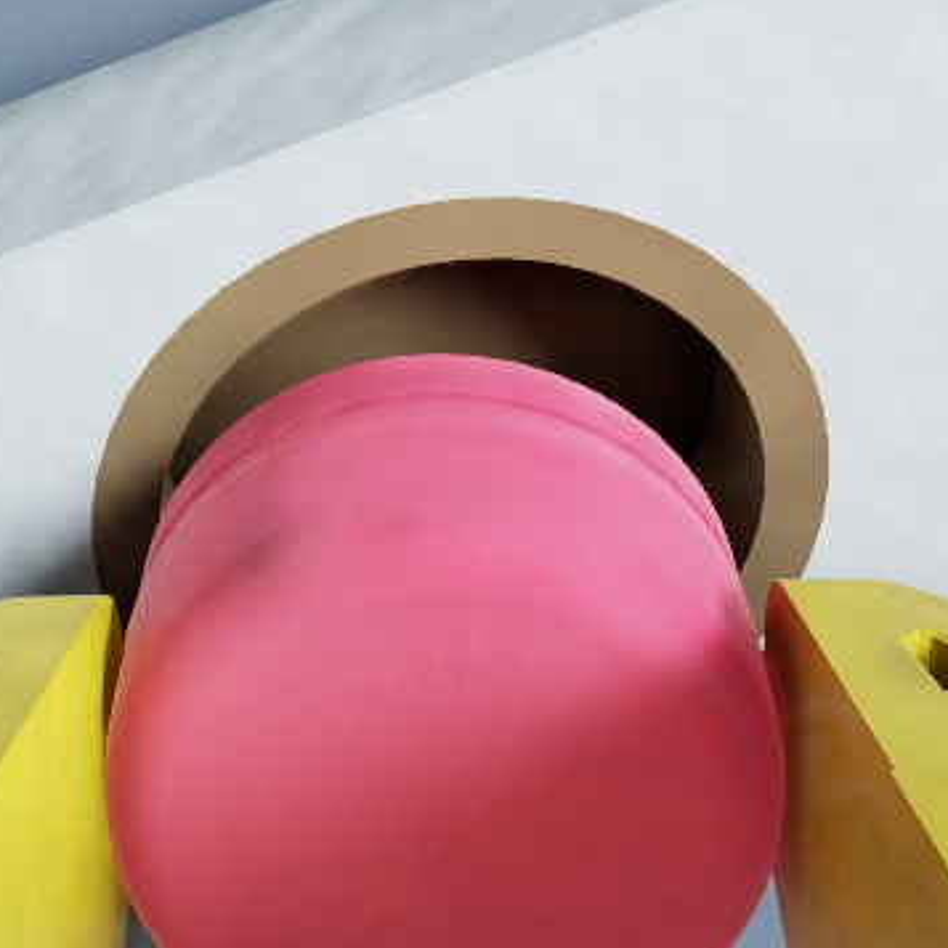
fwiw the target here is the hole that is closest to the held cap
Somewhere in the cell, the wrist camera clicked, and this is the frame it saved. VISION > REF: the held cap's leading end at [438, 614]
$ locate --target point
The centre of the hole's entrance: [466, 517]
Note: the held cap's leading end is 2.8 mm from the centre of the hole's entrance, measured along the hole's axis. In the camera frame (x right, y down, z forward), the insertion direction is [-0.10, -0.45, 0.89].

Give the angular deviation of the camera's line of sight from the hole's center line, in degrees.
41
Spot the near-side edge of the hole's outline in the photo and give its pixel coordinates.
[414, 266]
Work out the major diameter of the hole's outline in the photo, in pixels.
611
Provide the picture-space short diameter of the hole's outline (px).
476
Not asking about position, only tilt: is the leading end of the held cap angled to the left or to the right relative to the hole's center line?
right
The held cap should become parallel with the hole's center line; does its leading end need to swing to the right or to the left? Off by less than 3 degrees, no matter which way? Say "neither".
left
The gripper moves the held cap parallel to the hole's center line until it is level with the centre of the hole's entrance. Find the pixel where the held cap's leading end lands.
[431, 578]
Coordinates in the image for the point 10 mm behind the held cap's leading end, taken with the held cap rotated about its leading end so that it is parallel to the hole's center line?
[467, 759]
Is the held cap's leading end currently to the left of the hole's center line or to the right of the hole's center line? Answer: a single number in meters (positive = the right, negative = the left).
-0.0025
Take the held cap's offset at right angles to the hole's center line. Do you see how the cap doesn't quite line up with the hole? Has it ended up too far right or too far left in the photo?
It's ended up too far left.
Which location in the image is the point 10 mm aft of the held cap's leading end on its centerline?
[441, 740]
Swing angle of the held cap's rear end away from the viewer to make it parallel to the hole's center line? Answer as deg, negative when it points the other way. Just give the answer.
8
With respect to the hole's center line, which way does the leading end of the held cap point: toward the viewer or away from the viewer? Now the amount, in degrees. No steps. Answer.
8 degrees away
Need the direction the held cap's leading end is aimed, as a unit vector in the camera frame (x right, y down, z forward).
[0.02, -0.34, 0.94]
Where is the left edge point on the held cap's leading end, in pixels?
[150, 659]
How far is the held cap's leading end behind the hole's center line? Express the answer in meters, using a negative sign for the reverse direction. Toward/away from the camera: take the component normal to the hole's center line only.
0.0036
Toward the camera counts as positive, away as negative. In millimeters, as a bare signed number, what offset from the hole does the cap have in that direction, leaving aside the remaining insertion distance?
-3.6
